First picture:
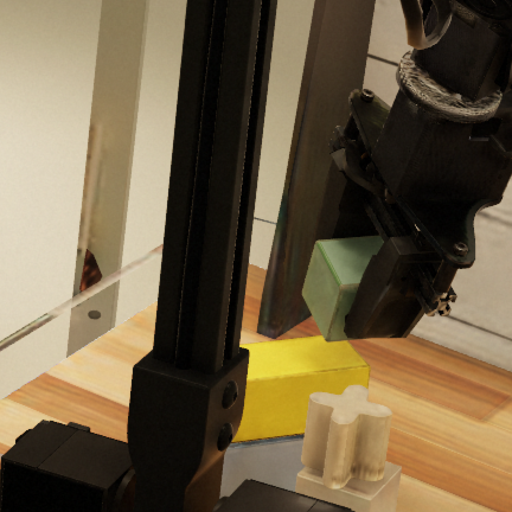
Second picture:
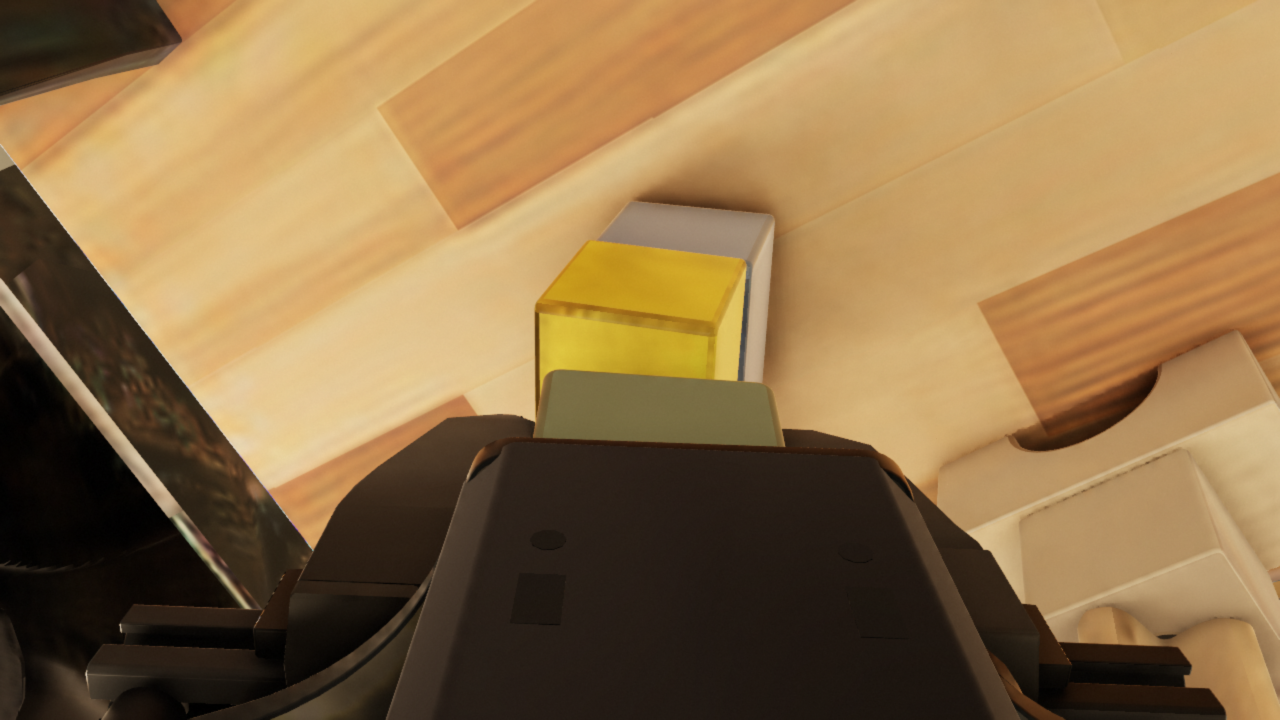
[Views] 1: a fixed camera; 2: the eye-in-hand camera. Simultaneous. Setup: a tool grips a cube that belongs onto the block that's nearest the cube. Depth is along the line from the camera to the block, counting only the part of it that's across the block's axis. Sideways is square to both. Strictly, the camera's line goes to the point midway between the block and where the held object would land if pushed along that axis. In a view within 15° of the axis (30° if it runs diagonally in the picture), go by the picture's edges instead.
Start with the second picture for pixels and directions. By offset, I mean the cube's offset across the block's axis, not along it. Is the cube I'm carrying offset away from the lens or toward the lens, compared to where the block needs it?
It's offset toward the lens.
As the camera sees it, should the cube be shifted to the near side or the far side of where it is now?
the far side
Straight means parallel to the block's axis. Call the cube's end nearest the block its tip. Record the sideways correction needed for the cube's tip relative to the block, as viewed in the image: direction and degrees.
Right, 14°
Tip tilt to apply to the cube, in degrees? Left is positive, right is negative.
-14°
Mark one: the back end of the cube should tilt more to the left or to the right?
left
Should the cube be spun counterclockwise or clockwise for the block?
Counterclockwise
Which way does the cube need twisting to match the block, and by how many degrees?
Counterclockwise, 2°
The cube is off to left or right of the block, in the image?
Right
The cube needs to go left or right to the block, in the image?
Left
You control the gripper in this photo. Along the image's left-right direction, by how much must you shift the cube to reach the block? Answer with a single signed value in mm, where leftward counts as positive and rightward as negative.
+3.2 mm
